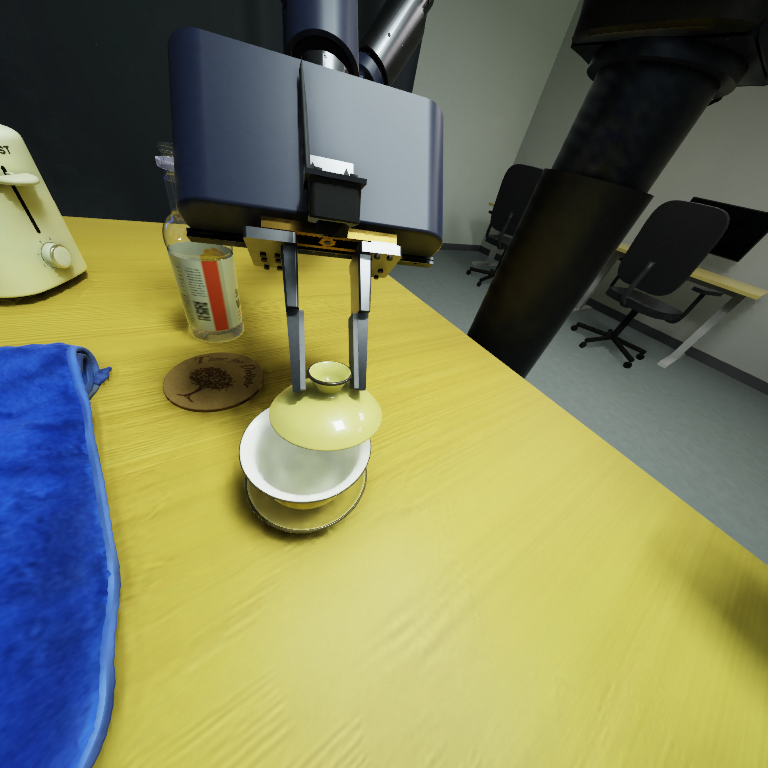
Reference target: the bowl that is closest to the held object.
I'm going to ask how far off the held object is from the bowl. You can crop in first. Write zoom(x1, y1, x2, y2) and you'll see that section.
zoom(200, 310, 460, 570)
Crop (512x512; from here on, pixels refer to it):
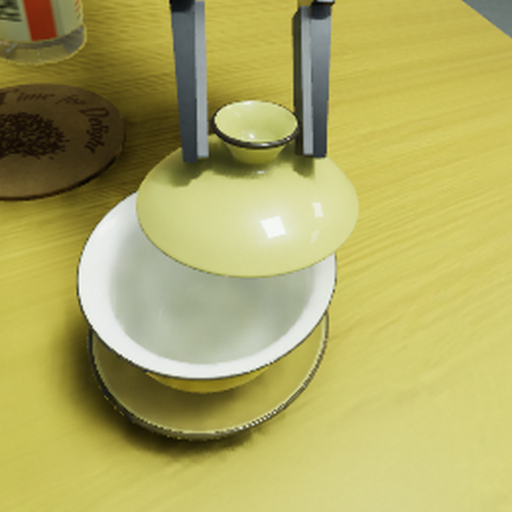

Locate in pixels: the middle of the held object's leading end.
[252, 198]

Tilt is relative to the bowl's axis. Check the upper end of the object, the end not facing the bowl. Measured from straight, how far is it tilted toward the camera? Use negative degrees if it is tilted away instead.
-8°

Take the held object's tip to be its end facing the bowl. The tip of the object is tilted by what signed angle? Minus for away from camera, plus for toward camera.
+8°

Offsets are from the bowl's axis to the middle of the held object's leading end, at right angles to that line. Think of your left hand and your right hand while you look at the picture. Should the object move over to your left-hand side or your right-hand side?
It should move over to the left-hand side.

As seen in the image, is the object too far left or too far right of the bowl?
Too far right

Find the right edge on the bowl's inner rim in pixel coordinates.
[330, 261]

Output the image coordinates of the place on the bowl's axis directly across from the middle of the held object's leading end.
[216, 212]

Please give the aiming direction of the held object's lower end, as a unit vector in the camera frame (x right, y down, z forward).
[-0.15, 0.83, 0.53]

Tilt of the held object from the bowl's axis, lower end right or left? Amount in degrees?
right, 2°

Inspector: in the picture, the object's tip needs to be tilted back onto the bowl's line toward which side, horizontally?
Left

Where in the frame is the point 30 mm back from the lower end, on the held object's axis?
[256, 125]

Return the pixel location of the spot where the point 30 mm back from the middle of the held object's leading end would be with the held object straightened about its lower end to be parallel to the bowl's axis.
[259, 134]

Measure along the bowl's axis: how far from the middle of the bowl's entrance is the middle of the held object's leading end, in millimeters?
25.4 mm

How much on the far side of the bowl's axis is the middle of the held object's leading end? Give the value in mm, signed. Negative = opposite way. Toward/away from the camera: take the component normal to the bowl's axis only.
7.1

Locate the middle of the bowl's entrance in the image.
[214, 258]

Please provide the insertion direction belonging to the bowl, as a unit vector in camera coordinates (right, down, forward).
[-0.20, 0.74, 0.64]

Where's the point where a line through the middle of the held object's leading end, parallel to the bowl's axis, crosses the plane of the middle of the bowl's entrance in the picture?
[247, 243]

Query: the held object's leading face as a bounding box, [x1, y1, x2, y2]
[136, 139, 358, 279]
